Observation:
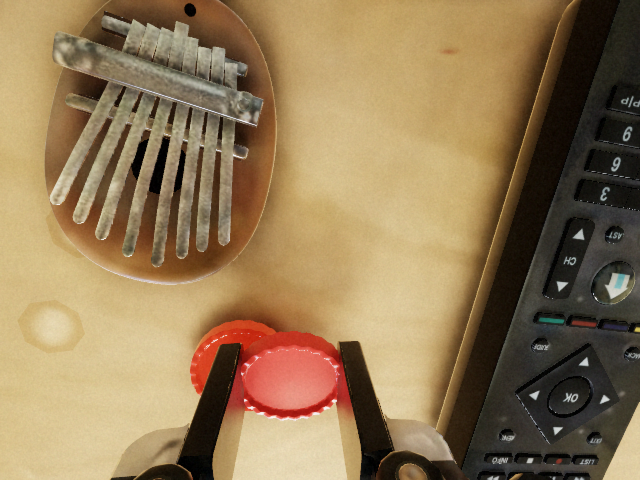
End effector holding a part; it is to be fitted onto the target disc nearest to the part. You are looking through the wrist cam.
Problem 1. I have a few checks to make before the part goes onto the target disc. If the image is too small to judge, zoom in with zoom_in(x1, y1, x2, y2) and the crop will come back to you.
zoom_in(150, 160, 470, 480)
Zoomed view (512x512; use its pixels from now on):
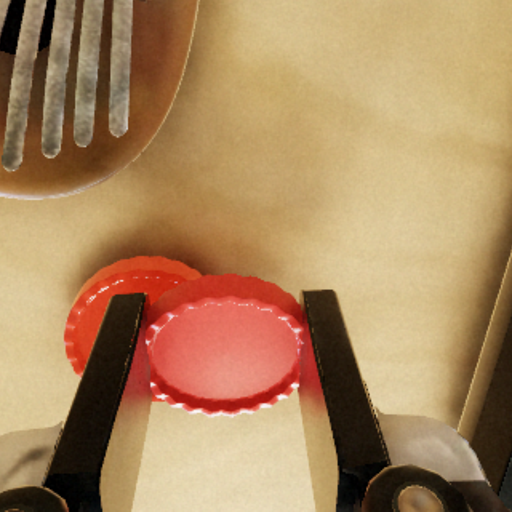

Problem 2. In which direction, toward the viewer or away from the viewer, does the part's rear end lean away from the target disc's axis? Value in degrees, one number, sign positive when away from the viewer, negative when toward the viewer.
13

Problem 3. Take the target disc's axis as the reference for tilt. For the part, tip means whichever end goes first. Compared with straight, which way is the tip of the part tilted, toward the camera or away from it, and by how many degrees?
Toward the camera, 13°

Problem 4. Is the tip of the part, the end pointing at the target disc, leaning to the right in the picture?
Yes

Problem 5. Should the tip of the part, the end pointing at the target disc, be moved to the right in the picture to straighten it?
No

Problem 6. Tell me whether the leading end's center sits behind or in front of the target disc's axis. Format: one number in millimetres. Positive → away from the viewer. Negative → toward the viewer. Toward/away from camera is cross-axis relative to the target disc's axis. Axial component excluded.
-6.8

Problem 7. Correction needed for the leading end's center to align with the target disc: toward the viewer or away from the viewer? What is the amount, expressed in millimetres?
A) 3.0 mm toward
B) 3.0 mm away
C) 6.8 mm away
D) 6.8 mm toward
C

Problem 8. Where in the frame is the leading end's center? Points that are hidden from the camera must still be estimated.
(226, 334)

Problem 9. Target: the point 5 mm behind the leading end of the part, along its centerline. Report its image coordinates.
(225, 357)

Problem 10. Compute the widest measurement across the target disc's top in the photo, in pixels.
161

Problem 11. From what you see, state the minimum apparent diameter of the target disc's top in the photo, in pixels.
135

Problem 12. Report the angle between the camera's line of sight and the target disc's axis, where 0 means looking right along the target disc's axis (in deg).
37

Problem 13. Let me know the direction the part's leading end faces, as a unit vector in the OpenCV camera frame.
[-0.06, -0.47, 0.88]

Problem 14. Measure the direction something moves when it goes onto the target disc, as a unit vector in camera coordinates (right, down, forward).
[-0.12, -0.27, 0.96]

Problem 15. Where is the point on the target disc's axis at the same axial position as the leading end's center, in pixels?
(140, 365)

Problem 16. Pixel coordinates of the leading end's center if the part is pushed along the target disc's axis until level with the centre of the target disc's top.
(224, 311)

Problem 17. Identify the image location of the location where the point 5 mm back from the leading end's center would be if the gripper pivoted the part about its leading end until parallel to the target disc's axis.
(227, 352)

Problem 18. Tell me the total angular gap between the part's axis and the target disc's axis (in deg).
13
